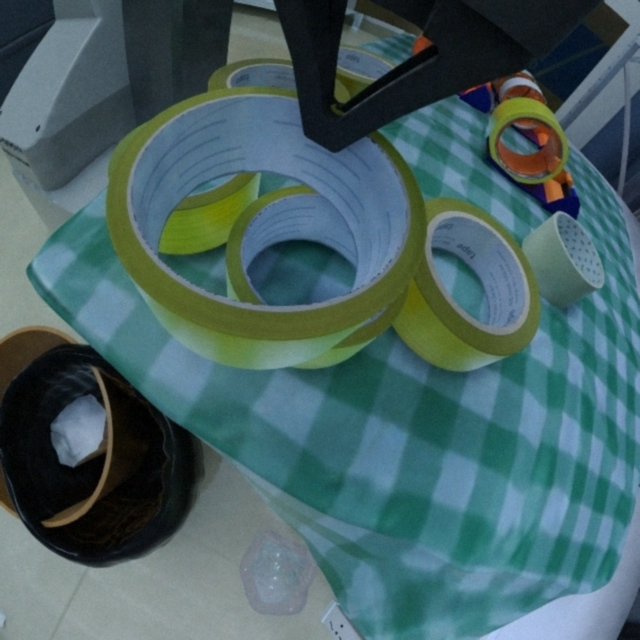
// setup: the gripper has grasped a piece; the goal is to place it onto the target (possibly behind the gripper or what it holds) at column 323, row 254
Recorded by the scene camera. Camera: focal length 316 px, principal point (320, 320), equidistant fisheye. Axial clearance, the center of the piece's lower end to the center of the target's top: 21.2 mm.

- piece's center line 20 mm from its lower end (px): (266, 215)
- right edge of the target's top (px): (410, 284)
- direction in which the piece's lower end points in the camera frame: [-0.27, 0.30, 0.92]
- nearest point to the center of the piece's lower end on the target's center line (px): (337, 227)
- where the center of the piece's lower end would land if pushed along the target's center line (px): (256, 274)
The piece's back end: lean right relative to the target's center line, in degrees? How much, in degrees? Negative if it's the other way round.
2
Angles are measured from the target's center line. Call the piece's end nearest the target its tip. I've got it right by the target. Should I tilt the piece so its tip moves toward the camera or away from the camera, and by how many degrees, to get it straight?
Tip toward the camera, 3°
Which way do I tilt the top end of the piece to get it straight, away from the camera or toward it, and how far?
Away from the camera, 3 degrees
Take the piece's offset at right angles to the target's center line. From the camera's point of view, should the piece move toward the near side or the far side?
Toward the far side.
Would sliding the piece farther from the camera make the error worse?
No
